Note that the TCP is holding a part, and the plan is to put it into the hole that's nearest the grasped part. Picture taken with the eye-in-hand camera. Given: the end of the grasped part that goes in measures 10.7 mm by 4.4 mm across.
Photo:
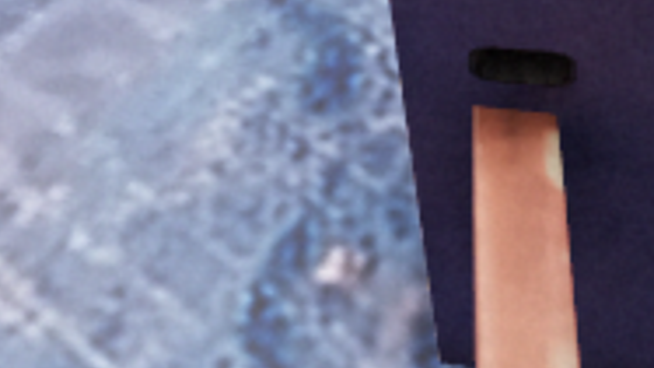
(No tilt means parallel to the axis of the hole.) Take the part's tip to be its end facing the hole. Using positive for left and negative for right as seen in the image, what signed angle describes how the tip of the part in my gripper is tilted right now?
9.0°

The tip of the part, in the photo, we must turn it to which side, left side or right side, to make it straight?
right

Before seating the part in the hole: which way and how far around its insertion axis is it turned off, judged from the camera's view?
clockwise 11.9°

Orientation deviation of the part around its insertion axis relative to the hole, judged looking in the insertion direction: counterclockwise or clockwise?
clockwise

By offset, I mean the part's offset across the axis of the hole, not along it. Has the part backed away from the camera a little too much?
Yes

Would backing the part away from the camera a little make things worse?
Yes

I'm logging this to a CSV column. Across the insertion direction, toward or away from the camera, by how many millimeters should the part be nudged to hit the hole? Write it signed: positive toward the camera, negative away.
6.0

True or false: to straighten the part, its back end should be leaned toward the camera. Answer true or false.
false

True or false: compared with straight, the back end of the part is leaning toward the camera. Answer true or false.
true
